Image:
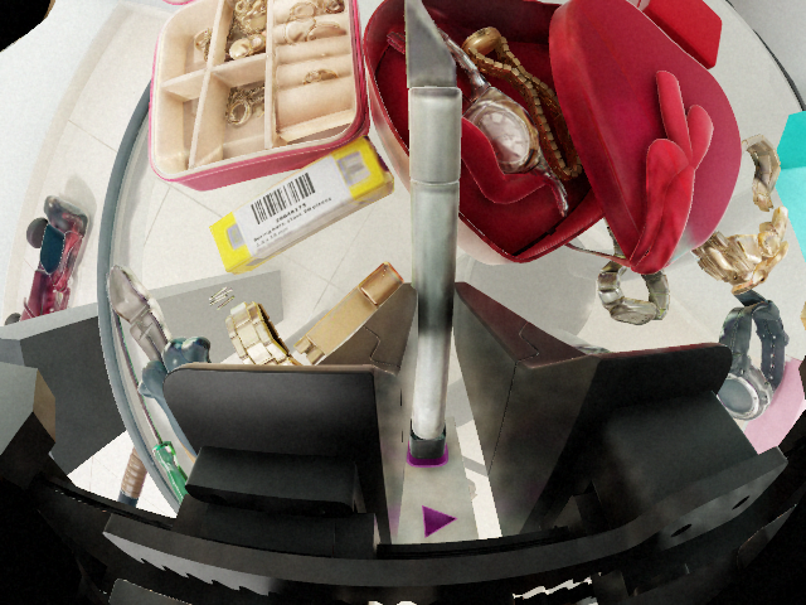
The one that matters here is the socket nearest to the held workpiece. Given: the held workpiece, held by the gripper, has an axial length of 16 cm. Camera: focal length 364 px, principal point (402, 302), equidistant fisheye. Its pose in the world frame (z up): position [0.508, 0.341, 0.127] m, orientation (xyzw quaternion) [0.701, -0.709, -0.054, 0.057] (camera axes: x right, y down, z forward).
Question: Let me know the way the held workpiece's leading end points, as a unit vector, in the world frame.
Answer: [-0.92, -0.01, -0.39]
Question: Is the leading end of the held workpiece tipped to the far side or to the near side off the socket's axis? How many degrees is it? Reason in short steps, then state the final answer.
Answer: Leading end at (427, 447)
50 mm back along its center line: (430, 360)
If it were straight, that would be at (431, 351)
The difference has a component of 8.8 px to the near side
At about 1.64 px/mm, that's 8.8 / 1.64 = 5.4 mm
Its tail end leans asin(5.4 / 50) = 6° that way, so its leading end points to the far side
=> far side, 6 deg
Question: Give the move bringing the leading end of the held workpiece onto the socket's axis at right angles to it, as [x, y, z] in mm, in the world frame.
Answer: [-0.6, 0.1, 1.9]
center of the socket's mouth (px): (426, 452)
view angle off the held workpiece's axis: 35 deg
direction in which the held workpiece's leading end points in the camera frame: [0.02, 0.85, 0.53]
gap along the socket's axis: 0.9 mm
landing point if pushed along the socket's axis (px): (426, 448)
